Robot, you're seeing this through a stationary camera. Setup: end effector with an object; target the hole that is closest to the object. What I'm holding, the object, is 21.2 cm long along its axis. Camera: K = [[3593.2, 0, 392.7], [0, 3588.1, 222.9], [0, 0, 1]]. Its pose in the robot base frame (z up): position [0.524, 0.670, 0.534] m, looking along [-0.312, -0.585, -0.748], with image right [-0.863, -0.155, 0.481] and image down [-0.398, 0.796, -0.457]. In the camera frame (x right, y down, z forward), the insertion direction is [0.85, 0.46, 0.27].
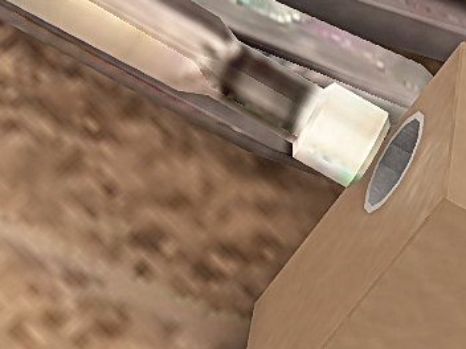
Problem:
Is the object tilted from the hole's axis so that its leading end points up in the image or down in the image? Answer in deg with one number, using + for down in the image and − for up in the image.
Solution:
1
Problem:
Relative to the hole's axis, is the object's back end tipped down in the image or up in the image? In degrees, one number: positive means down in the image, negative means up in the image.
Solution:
-1
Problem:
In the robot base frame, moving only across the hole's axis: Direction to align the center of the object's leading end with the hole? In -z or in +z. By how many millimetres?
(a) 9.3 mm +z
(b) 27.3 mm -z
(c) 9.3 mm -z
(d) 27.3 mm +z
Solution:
a
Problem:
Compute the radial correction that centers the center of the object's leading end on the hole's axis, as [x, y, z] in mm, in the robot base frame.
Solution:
[0.6, 7.1, 9.3]
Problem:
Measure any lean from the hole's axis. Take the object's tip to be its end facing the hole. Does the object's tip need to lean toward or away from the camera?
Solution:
It needs to lean away from the camera.
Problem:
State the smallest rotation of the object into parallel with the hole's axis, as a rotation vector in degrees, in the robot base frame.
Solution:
[-1, -8, 8]
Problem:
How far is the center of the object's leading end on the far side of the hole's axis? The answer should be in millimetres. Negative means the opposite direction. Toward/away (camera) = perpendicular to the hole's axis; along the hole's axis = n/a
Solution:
11.7
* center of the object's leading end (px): (373, 153)
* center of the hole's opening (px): (394, 162)
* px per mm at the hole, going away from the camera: 1.1
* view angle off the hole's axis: 75°
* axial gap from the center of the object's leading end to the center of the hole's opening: 2.1 mm
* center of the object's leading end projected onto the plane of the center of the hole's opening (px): (381, 157)
